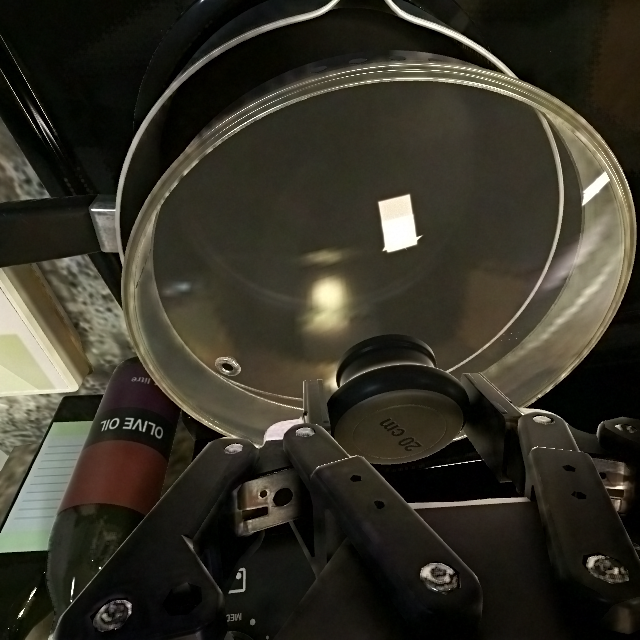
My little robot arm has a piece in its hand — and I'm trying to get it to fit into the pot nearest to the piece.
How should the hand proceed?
Shift the piece 0.0100 m to the left and 0.0081 m nearer to the camera. Then slide it straight in.
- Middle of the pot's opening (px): [341, 266]
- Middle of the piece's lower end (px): [366, 287]
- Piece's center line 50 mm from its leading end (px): [384, 366]
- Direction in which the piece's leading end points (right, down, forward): [-0.06, -0.68, 0.73]
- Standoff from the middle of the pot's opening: 0.0096 m
